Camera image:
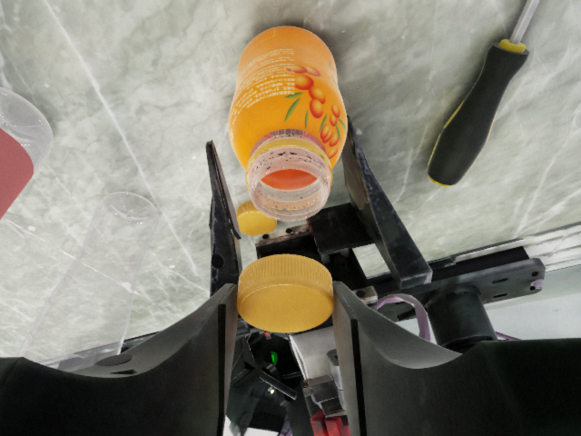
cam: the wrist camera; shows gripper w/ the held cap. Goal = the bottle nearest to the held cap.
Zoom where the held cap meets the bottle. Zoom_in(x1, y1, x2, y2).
zoom_in(100, 90, 360, 350)
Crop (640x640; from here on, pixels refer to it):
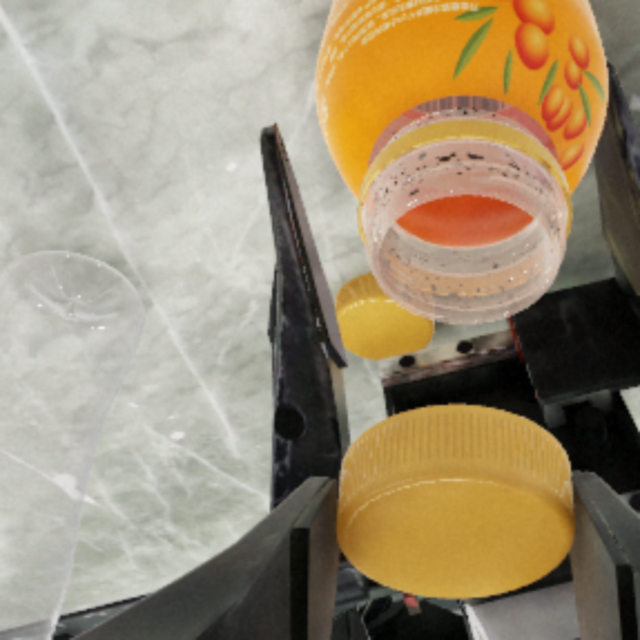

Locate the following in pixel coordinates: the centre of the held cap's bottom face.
(456, 478)

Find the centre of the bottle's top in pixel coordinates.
(466, 262)

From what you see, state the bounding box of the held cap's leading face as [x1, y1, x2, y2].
[341, 403, 569, 539]

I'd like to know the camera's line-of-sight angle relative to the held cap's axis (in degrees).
55

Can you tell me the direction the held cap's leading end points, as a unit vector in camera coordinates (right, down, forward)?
[-0.01, -0.69, 0.72]

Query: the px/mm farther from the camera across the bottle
3.9

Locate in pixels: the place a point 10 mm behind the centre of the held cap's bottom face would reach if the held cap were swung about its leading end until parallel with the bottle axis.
(456, 530)

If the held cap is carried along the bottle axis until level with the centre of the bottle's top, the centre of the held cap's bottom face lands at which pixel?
(454, 343)

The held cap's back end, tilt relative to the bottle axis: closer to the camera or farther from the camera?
closer

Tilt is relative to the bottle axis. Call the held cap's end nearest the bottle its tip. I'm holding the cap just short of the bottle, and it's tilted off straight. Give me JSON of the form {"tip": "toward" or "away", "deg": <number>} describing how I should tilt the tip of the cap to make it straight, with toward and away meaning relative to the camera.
{"tip": "toward", "deg": 5}

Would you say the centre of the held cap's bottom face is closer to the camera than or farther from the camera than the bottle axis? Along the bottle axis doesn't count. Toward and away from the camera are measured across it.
farther

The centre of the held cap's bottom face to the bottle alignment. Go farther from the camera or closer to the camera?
closer

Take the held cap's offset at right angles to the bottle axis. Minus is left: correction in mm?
2.4 mm

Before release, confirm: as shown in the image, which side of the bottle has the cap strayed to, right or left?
Left
